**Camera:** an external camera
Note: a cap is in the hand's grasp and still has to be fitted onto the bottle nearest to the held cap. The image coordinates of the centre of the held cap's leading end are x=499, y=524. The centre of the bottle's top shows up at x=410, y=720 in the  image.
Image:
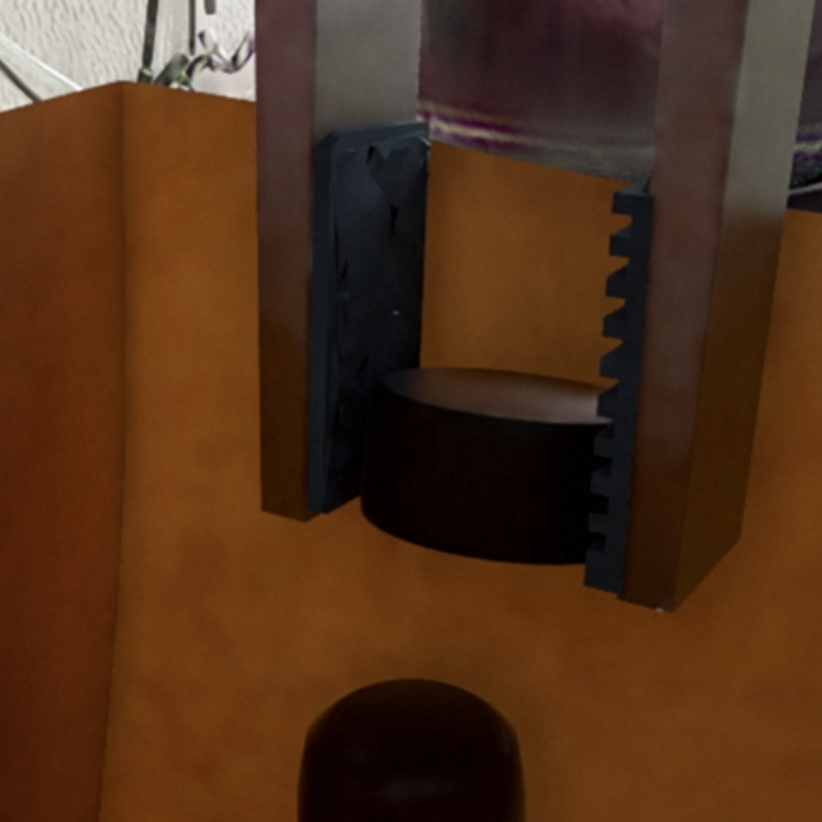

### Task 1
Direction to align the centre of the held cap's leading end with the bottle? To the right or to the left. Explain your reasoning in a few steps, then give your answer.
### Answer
Leading end at x=499, y=524, bottle at x=410, y=720
Gap along the axis ≈ 25.3 mm
Pushed straight on, it lands at x=496, y=716
Its miss has a component of 85.8 px to the right
Scale that way ≈ 8.56 px/mm
Offset = 85.8 / 8.56 = 10.0 mm
Answer: Left
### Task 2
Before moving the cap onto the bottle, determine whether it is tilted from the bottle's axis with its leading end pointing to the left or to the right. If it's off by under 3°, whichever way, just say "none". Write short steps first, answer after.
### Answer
Leading end at x=499, y=524
10 mm back along its center line: x=509, y=436
If it were straight, that would be at x=500, y=442
The difference has a component of 8.9 px to the right
At about 9.15 px/mm, that's 8.9 / 9.15 = 1.0 mm
Its upper end leans asin(1.0 / 10) = 6° that way, so its leading end points to the left
Answer: Left
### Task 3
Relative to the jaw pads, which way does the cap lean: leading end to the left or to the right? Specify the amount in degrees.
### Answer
0°
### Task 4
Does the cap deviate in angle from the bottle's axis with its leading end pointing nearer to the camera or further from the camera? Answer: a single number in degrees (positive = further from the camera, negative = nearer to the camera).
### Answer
-12
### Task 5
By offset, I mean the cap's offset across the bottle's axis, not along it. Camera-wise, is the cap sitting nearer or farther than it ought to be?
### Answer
farther
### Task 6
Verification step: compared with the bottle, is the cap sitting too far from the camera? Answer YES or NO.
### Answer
YES
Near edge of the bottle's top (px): x=408, y=776
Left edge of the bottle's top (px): x=319, y=719
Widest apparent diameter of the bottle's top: 181 px
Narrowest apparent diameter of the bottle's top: 104 px
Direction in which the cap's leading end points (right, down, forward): [-0.09, 0.98, 0.17]
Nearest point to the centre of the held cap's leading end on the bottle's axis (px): x=409, y=527
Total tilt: 13°
